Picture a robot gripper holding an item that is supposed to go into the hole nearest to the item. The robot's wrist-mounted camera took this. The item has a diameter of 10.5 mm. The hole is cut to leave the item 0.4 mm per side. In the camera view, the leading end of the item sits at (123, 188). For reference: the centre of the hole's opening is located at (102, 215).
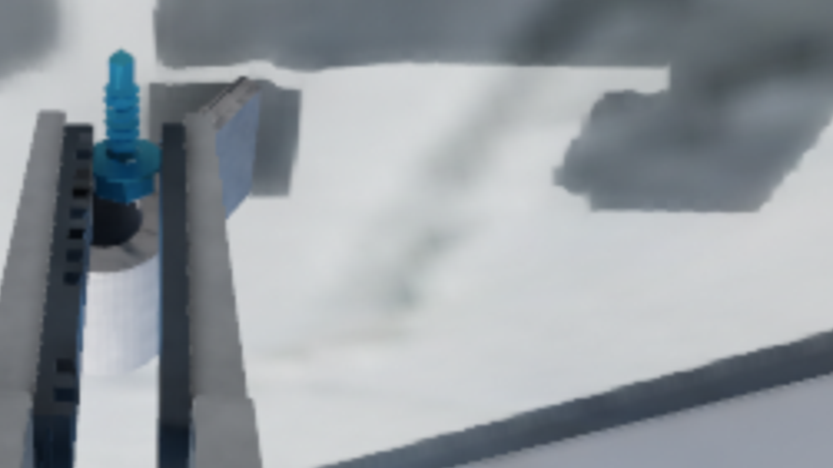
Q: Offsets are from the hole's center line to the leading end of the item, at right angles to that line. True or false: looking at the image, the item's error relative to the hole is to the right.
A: True
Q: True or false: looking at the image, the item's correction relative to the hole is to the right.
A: False
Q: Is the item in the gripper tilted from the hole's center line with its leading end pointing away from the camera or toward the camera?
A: Toward
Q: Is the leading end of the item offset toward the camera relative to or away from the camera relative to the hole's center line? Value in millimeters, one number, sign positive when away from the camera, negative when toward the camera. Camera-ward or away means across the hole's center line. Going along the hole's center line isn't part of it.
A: -1
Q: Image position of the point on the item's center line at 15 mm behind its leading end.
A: (121, 89)
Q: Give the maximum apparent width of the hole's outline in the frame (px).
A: 81 px
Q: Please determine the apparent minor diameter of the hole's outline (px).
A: 63 px
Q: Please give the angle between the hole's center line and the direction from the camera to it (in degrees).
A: 39°
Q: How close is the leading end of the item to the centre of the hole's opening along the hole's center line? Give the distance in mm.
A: 6 mm
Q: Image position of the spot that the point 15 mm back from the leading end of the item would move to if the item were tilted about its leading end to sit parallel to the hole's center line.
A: (122, 110)
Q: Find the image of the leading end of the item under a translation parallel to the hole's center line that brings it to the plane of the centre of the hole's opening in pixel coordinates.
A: (124, 217)
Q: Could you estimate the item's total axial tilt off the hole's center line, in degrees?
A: 17°
